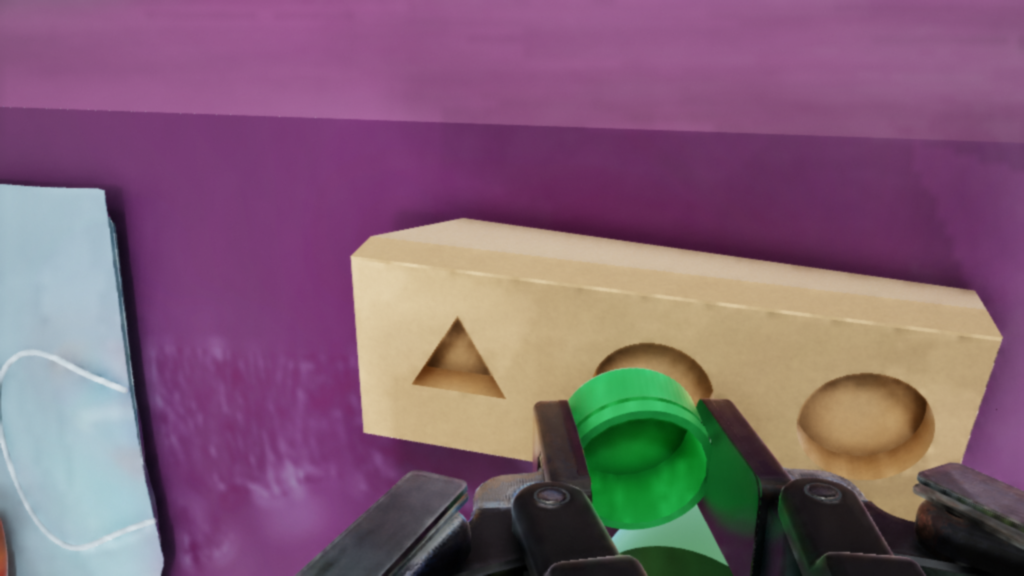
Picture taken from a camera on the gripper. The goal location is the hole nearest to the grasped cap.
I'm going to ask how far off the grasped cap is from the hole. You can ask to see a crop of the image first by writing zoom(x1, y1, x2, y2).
zoom(470, 100, 930, 560)
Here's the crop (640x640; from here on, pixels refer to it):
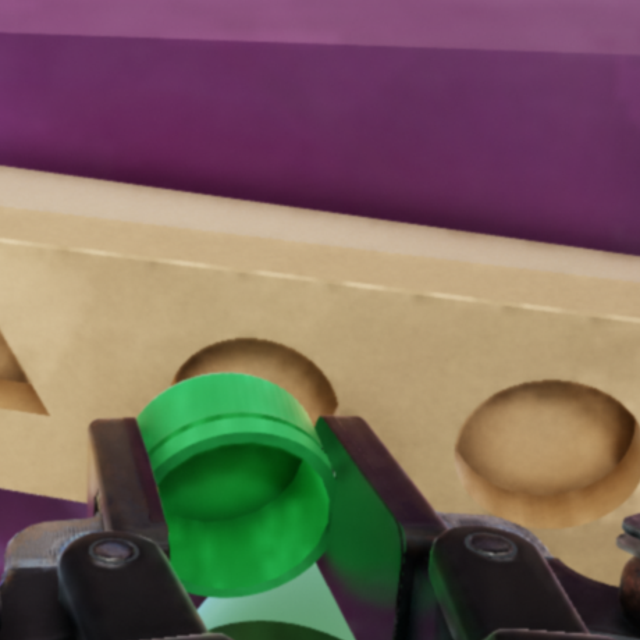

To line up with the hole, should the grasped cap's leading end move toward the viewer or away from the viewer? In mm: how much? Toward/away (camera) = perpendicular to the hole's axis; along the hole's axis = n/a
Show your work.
Leading end at [216, 446], hole at [251, 412]
Gap along the axis ≈ 33.2 mm
Pushed straight in, it lands at [238, 339]
Its miss has a component of 69.2 px toward the viewer
Scale that way ≈ 4.75 px/mm
Offset = 69.2 / 4.75 = 14.6 mm
Final answer: 14.6 mm away

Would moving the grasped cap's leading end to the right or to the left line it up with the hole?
Right
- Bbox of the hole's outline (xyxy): [168, 338, 339, 482]
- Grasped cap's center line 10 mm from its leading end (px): [228, 488]
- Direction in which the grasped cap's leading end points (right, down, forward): [-0.05, -0.47, 0.88]
